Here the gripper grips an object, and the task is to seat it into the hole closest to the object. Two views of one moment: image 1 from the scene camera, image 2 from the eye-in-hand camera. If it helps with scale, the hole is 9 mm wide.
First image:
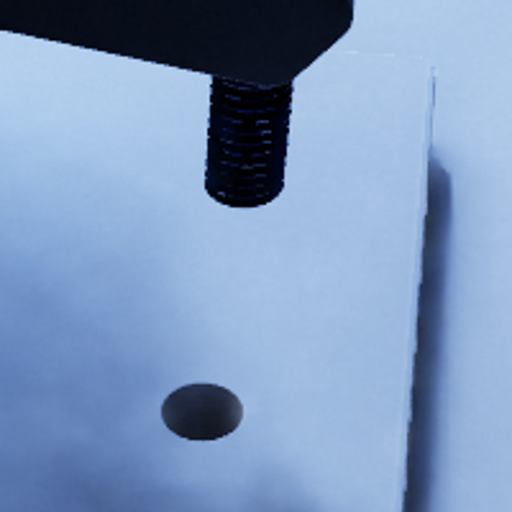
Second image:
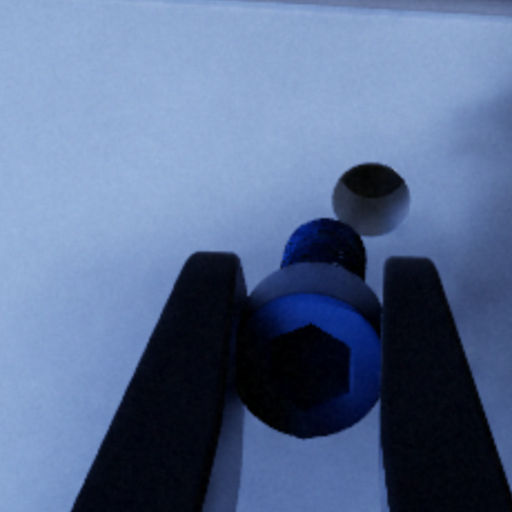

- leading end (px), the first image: (243,186)
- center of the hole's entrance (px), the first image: (202,411)
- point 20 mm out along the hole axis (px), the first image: (202,274)
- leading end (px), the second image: (325,255)
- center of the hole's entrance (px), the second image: (371,200)
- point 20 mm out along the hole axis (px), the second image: (369,262)
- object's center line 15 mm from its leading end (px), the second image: (317,309)
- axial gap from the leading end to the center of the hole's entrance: 28.3 mm
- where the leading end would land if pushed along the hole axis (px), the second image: (335,168)
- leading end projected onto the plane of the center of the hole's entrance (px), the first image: (239,386)
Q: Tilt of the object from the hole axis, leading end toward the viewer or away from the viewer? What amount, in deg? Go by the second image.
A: 3° away
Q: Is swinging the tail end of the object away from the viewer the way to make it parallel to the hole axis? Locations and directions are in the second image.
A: yes
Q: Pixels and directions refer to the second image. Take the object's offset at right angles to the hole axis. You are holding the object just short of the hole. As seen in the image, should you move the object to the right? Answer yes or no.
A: Yes
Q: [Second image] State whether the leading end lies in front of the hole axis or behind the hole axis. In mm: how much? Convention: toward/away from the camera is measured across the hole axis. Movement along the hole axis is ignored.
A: 3.6 mm in front
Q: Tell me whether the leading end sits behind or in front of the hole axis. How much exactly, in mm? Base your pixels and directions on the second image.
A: 3.6 mm in front
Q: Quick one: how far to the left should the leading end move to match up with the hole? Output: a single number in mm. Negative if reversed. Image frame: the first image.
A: 4.1
